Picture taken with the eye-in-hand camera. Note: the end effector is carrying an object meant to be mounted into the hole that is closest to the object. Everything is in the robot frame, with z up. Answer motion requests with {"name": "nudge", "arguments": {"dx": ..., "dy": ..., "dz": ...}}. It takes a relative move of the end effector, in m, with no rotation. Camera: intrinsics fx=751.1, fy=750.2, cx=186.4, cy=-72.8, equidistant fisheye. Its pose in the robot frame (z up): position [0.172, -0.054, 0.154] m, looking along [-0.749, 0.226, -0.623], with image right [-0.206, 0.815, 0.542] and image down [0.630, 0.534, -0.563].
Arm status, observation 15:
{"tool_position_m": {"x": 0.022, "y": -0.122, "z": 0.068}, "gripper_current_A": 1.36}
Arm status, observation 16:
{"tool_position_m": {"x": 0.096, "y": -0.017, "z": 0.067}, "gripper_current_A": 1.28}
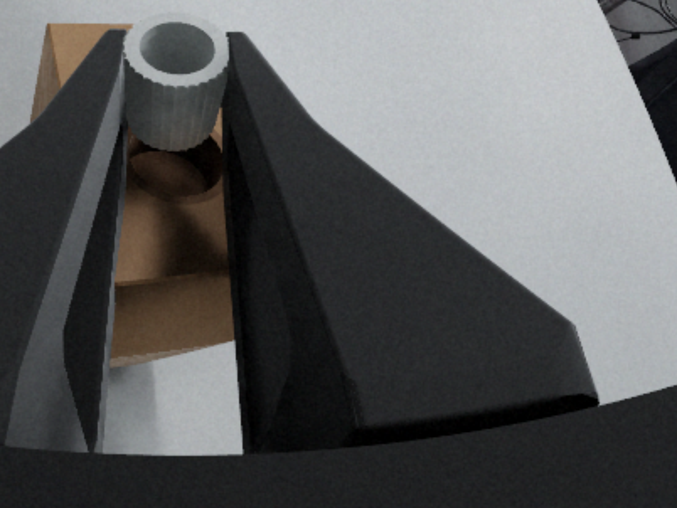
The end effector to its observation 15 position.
{"name": "nudge", "arguments": {"dx": -0.074, "dy": -0.105, "dz": 0.001}}
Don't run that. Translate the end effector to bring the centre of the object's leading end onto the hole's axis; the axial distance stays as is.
{"name": "nudge", "arguments": {"dx": 0.000, "dy": 0.003, "dz": 0.001}}
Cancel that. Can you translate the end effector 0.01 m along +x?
{"name": "nudge", "arguments": {"dx": 0.010, "dy": 0.000, "dz": 0.000}}
